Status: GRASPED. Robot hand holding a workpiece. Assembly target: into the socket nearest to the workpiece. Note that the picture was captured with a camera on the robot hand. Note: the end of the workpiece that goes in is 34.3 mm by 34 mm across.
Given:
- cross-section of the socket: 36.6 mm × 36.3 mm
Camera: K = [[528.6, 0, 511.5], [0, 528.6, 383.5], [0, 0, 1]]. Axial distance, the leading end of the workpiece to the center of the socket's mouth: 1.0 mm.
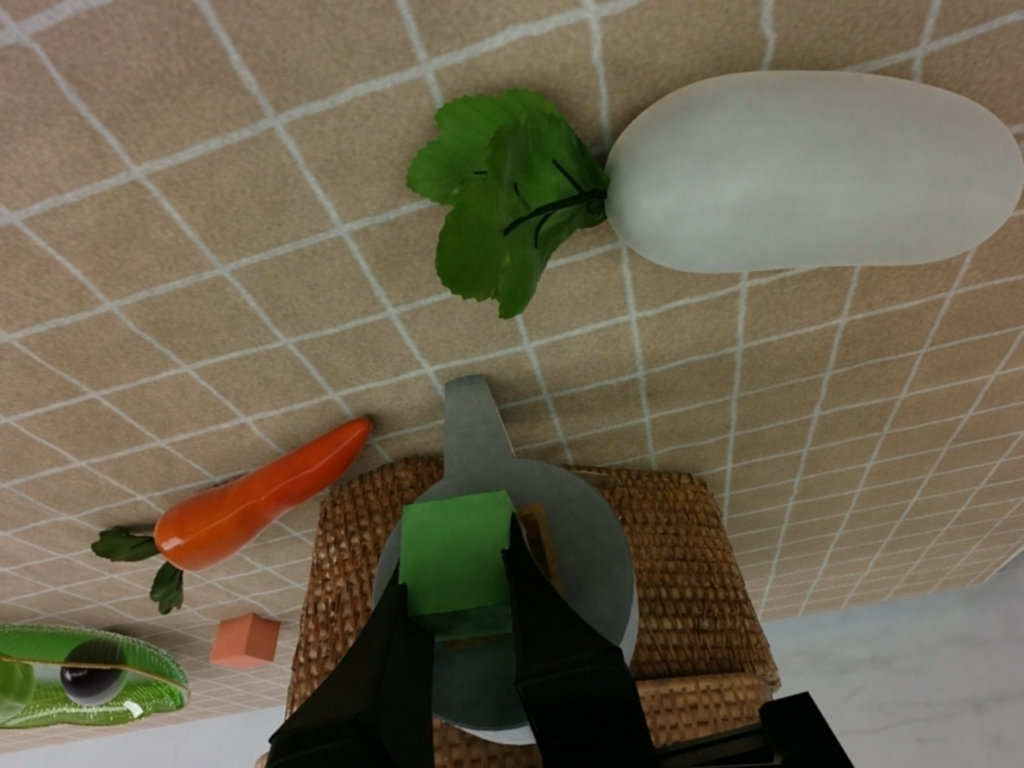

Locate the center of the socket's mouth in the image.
(497, 572)
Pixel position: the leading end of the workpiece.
(483, 584)
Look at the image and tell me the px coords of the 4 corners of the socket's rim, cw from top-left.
(442, 538), (535, 511), (559, 611), (454, 640)
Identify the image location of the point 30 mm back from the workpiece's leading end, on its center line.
(458, 554)
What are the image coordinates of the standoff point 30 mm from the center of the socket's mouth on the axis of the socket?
(473, 538)
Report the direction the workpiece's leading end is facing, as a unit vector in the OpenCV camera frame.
[0.21, 0.60, 0.78]
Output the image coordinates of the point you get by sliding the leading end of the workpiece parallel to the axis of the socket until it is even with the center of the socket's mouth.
(483, 585)
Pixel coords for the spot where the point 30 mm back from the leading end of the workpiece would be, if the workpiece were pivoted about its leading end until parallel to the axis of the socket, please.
(457, 551)
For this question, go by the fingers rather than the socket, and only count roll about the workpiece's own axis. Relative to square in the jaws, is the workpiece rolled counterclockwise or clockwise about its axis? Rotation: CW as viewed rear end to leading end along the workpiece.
Clockwise
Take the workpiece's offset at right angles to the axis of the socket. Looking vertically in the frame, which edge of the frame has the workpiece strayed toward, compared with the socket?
The bottom edge
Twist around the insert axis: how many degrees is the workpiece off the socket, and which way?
7.4°, clockwise
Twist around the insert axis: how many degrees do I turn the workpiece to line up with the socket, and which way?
7.4°, counterclockwise
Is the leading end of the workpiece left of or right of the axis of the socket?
Left
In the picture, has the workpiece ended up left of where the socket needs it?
Yes
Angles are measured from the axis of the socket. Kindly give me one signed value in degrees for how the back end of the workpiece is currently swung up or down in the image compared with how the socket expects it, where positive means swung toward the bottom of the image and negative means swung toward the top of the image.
+1.8°
